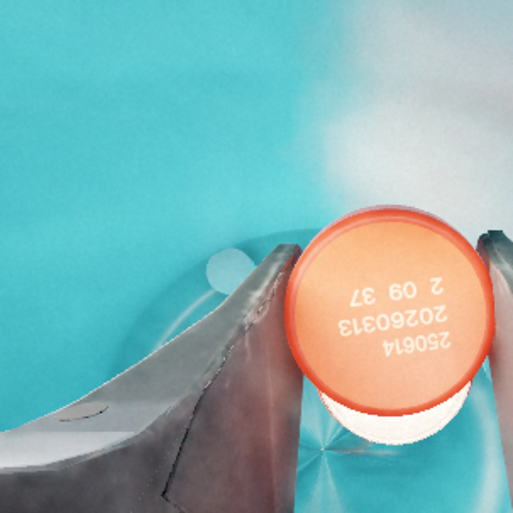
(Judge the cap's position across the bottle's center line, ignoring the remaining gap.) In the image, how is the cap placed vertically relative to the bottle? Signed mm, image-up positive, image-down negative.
+16.3 mm

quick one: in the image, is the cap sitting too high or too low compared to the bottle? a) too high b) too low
a

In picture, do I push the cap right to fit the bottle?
Yes

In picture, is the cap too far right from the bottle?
No

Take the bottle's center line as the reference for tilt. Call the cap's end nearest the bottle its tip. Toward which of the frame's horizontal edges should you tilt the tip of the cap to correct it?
Toward the bottom edge

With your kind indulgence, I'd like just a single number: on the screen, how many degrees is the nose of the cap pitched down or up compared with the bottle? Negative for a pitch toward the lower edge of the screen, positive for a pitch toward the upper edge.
+9°

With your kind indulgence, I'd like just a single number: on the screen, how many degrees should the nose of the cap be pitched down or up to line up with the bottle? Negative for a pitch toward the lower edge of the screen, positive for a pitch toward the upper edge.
-9°
